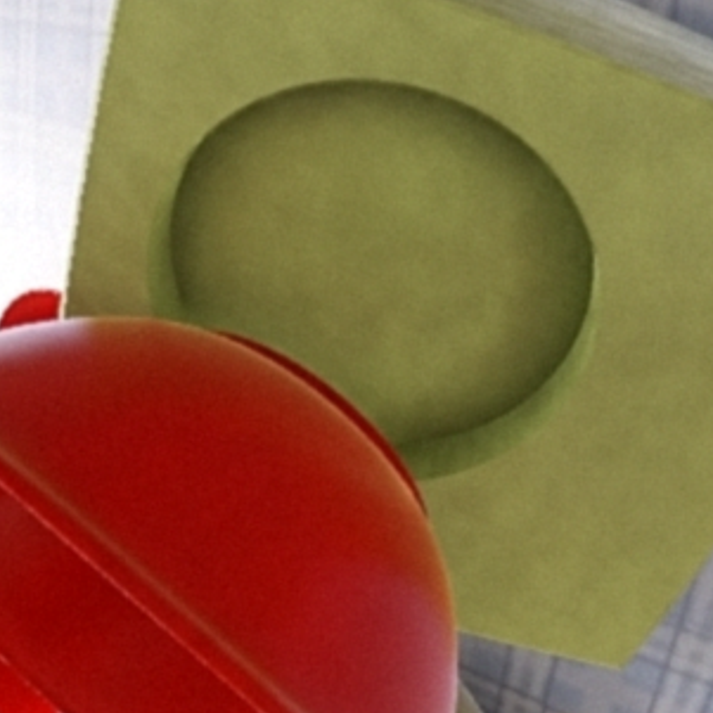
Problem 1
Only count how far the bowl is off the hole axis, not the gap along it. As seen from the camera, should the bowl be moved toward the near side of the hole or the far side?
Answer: near

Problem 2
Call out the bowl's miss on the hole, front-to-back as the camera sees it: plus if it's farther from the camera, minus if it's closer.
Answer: +20.7 mm

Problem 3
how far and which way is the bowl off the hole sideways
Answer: 4.7 mm left

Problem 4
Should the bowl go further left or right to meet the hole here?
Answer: right

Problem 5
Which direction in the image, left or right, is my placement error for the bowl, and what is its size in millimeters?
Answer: Left, 4.7 mm

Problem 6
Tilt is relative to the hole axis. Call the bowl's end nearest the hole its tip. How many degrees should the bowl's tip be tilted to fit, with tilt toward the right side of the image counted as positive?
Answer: -19.8°

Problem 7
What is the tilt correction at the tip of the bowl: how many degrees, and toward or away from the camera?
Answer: 18.3° away from the camera
